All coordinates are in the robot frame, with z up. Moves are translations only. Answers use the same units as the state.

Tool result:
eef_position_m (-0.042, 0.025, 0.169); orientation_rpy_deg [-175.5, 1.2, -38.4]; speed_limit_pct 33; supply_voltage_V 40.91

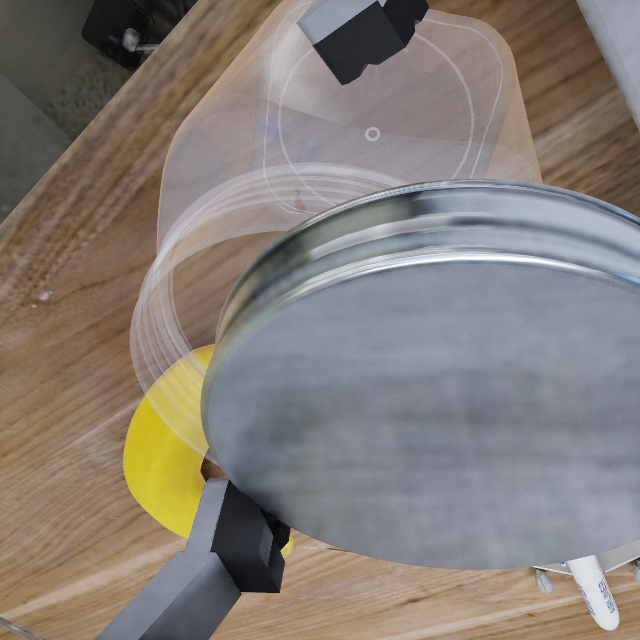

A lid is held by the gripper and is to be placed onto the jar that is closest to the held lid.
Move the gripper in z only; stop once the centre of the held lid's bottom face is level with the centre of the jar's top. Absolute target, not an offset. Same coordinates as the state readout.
(-0.042, 0.025, 0.163)

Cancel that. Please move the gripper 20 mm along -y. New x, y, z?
(-0.042, 0.005, 0.169)
